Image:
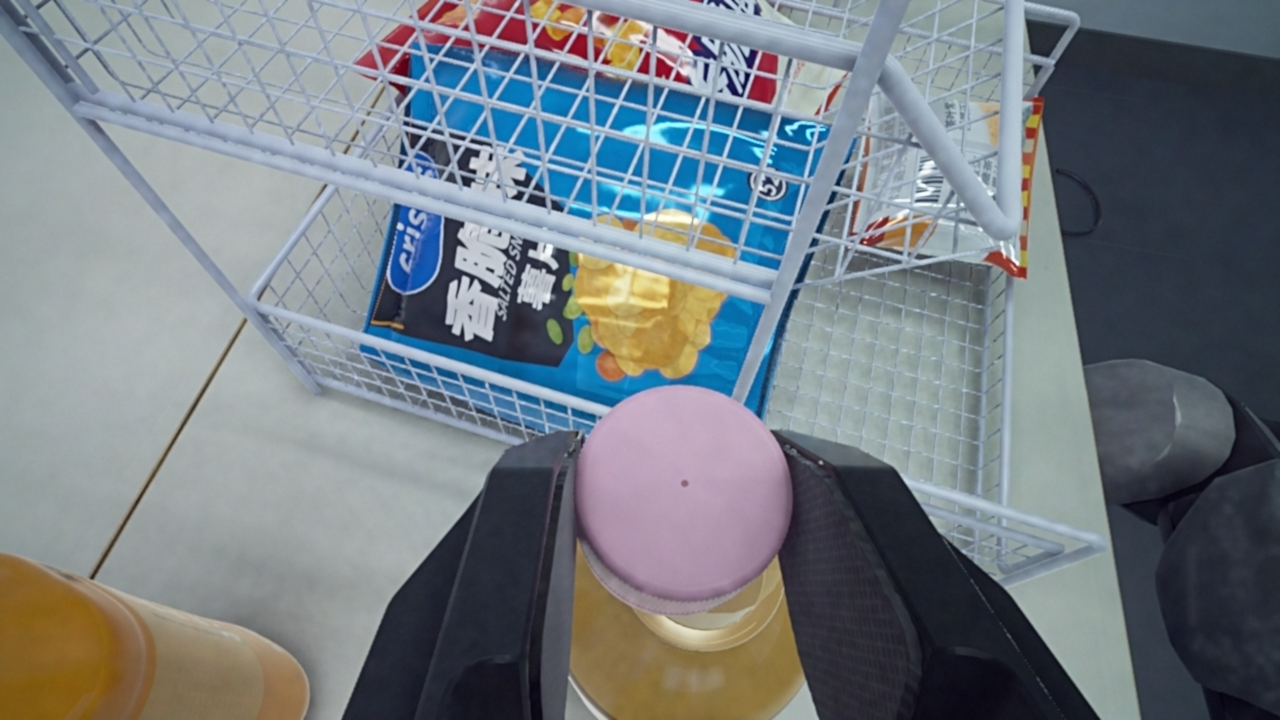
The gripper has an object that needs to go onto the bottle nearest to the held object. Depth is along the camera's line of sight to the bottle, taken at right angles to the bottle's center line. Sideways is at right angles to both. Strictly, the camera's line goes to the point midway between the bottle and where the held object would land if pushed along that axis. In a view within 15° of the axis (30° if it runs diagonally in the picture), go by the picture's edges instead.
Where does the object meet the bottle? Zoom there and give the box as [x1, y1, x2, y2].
[490, 360, 850, 720]
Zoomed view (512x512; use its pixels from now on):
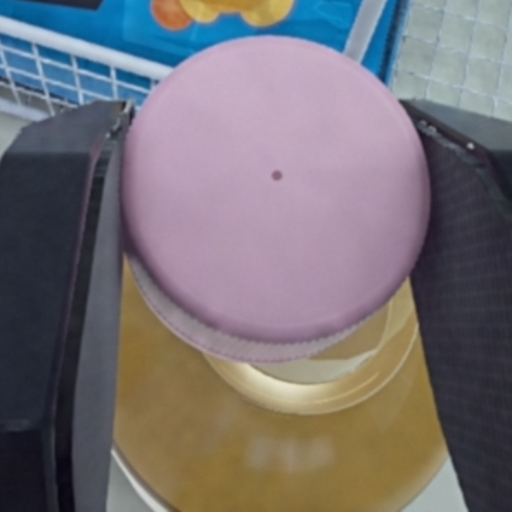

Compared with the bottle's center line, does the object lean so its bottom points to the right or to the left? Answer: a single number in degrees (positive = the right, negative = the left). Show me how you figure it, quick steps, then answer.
Bottom at [258, 220]
10 mm back along its center line: [268, 197]
If it were straight, that would be at [267, 191]
The difference has a component of 3.0 px to the right
At about 10.22 px/mm, that's 3.0 / 10.22 = 0.3 mm
Its upper end leans asin(0.3 / 10) = 2° that way, so its bottom points to the left
=> -2

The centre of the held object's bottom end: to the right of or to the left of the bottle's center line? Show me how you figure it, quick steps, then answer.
Bottom at [258, 220], bottle at [320, 251]
Gap along the axis ≈ 9.0 mm
Pushed straight on, it lands at [252, 242]
Its miss has a component of 66.7 px to the left
Scale that way ≈ 8.72 px/mm
Offset = 66.7 / 8.72 = 7.6 mm
=> Left

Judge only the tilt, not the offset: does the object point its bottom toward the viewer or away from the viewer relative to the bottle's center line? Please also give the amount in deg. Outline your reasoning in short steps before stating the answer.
If it were straight, the object would be seen about 17° from end-on
It's seen about 14° from end-on
Its upper end leans 17 - 14 = 3° toward the viewer, so its bottom points away from the viewer
=> Away, 3°
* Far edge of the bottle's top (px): [357, 161]
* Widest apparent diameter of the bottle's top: 214 px
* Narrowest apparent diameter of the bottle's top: 200 px
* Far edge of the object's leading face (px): [310, 105]
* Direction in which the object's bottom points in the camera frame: [-0.05, 0.44, 0.90]
